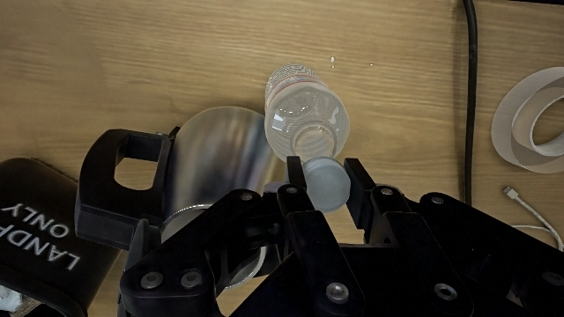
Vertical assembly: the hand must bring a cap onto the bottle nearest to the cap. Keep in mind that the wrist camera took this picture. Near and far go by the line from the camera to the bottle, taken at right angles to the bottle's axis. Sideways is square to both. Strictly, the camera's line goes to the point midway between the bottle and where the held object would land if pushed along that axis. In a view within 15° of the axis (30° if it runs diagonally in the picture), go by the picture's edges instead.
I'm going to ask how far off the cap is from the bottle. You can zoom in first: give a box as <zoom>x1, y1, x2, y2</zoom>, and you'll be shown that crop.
<zoom>260, 110, 370, 220</zoom>
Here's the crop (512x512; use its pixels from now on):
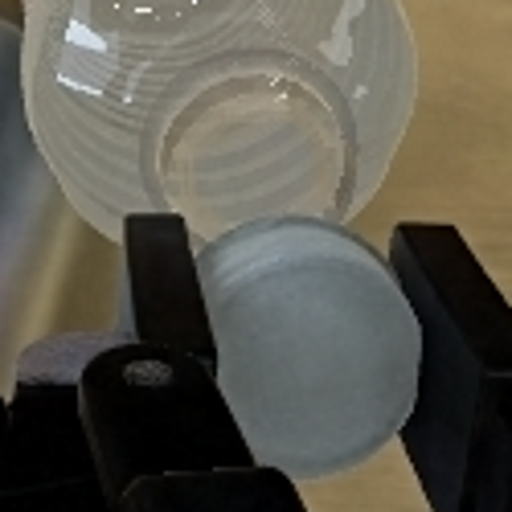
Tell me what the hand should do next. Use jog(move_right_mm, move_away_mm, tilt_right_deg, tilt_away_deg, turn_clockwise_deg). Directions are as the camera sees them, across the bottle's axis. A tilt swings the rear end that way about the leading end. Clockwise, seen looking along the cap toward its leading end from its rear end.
jog(3.6, -6.6, -4, 8, 0)
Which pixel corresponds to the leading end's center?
(285, 335)
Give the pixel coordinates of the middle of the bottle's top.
(260, 184)
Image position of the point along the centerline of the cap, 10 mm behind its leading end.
(301, 364)
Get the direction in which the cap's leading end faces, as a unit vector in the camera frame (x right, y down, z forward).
[-0.05, -0.25, 0.97]
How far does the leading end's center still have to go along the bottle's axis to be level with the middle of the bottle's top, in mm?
28 mm
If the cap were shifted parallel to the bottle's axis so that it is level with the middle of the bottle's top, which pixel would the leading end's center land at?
(251, 236)
